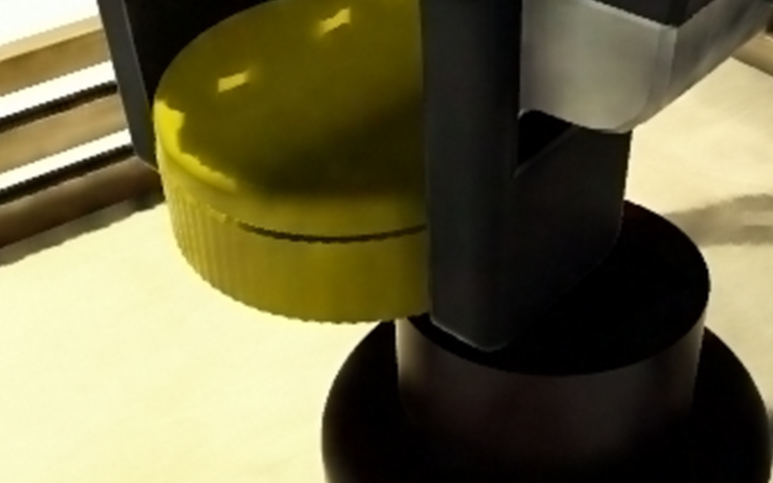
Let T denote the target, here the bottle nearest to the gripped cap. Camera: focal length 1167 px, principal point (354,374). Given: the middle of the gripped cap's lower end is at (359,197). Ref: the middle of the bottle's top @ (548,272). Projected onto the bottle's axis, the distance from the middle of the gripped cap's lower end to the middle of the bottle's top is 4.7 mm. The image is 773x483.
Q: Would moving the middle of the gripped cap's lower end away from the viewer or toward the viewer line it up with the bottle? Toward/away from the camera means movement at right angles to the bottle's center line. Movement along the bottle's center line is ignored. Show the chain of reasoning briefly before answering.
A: Leading end at (359,197), bottle at (548,272)
Gap along the axis ≈ 4.7 mm
Pushed straight on, it lands at (362,233)
Its miss has a component of 43.7 px away from the viewer
Scale that way ≈ 5.54 px/mm
Offset = 43.7 / 5.54 = 7.9 mm
Final answer: Toward
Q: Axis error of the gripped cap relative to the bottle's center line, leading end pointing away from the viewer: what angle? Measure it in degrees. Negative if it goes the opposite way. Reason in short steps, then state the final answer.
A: If it were straight, the gripped cap would be seen about 57° from end-on
It's seen about 53° from end-on
Its top leans 57 - 53 = 4° toward the viewer, so its leading end points away from the viewer
Final answer: +4
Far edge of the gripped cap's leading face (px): (367,94)
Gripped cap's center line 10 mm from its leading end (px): (352,116)
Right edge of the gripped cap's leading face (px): (550,191)
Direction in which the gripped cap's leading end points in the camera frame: [0.07, 0.70, 0.71]
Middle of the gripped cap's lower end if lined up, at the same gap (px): (550,234)
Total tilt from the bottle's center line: 4°
